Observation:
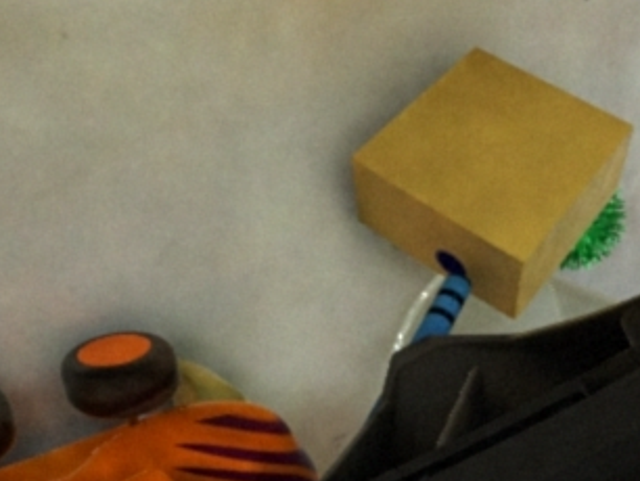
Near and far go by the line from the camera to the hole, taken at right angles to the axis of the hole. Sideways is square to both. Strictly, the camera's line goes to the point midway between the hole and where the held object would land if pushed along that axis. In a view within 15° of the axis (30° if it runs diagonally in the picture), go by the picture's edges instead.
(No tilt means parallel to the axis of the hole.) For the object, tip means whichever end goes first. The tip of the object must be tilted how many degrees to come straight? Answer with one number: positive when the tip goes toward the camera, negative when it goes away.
+14°
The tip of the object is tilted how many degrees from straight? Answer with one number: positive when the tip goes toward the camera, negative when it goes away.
-14°
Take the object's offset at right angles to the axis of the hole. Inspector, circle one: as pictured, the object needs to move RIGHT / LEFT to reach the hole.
Left
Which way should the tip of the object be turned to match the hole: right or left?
Right
